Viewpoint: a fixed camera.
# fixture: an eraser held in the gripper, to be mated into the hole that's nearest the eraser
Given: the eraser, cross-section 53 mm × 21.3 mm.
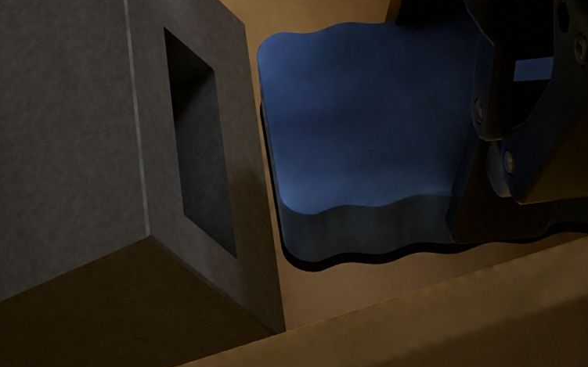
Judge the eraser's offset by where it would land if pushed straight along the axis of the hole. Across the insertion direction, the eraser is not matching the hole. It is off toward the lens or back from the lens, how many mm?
Toward the lens, 2.9 mm.

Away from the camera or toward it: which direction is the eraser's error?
Toward the camera.

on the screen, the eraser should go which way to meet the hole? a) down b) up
b

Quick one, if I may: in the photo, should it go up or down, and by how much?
Up, 9.1 mm

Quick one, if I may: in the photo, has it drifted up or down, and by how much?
Down, 9.1 mm

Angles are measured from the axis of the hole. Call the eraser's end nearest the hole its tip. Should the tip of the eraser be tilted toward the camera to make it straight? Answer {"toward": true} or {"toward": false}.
{"toward": false}

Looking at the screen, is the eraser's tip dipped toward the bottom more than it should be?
No

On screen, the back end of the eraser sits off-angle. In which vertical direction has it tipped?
Down
